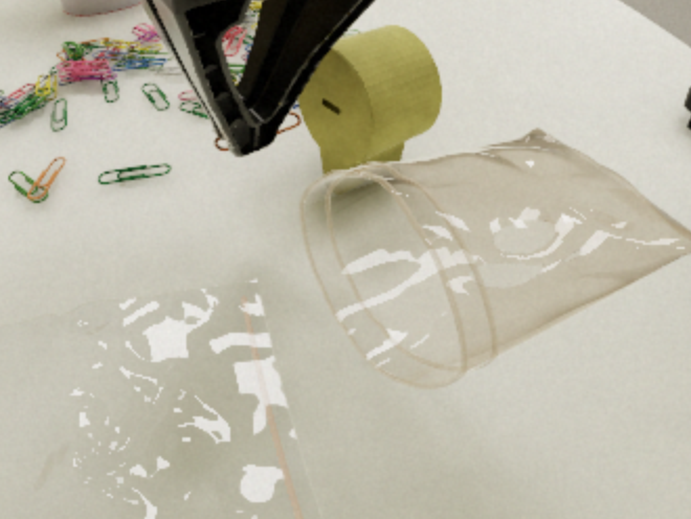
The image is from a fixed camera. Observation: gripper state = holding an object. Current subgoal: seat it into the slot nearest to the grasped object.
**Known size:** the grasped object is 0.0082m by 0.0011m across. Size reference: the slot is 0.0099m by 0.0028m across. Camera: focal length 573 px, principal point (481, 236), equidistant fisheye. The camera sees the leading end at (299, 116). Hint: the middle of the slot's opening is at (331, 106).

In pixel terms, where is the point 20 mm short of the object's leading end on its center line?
(247, 135)
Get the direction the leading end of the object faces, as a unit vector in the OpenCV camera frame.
[0.63, -0.41, 0.66]
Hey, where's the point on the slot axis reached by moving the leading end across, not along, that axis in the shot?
(304, 117)
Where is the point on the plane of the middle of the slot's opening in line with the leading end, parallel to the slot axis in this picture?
(325, 105)
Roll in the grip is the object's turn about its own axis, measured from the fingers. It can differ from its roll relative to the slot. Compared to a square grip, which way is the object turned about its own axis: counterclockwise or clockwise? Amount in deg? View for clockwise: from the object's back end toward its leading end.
Unclear from this view: somewhere between 32° clockwise and 6° counterclockwise. A closer look or another angle would help.
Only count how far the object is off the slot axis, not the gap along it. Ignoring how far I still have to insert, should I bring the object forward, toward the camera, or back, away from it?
I should bring it forward.
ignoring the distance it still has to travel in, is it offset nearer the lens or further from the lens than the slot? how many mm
further from the lens, 3.2 mm
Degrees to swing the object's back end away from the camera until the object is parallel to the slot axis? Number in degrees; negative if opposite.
1
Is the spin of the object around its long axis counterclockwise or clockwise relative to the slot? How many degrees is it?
Can't tell exactly from this view: somewhere between 19° clockwise and 19° counterclockwise. I'd look again from closer, or from another side.
